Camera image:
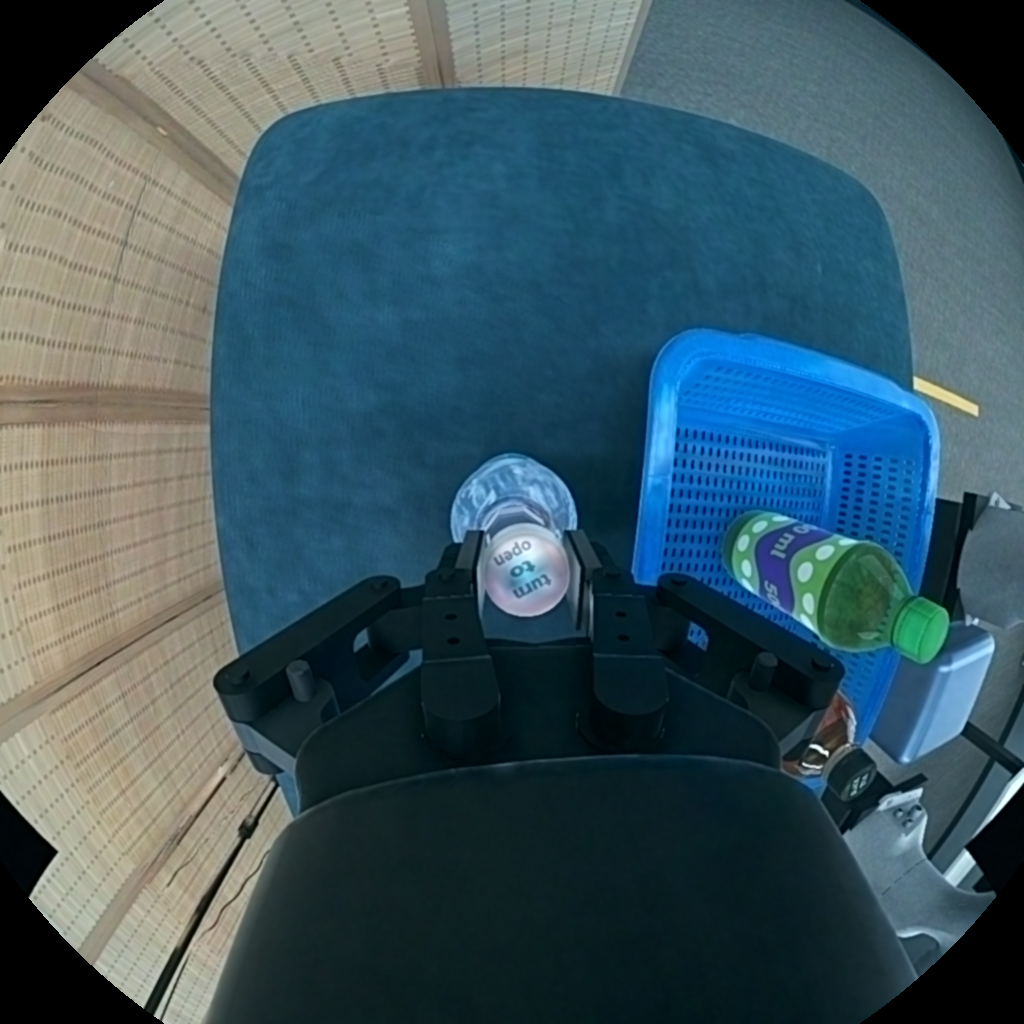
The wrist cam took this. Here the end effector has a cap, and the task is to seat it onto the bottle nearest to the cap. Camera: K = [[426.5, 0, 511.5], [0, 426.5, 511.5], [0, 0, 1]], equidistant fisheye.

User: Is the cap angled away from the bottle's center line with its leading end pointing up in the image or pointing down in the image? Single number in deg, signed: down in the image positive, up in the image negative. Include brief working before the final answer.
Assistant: Leading end at [524, 564]
10 mm back along its center line: [525, 571]
If it were straight, that would be at [525, 572]
The difference has a component of 0.9 px up in the image
At about 2.74 px/mm, that's 0.9 / 2.74 = 0.3 mm
Its tail end leans asin(0.3 / 10) = 2° that way, so its leading end points down in the image
=> +2
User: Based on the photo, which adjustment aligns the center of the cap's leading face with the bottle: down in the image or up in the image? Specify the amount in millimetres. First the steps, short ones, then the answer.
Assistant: Leading end at [524, 564], bottle at [515, 543]
Gap along the axis ≈ 5.1 mm
Pushed straight on, it lands at [524, 560]
Its miss has a component of 17.1 px down in the image
Scale that way ≈ 2.54 px/mm
Offset = 17.1 / 2.54 = 6.7 mm
=> 6.7 mm up
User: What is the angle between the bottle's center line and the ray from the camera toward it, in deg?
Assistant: 14
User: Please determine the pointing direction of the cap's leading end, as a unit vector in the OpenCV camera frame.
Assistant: [-0.01, -0.13, 0.99]
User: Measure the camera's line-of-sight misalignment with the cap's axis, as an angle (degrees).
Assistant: 15
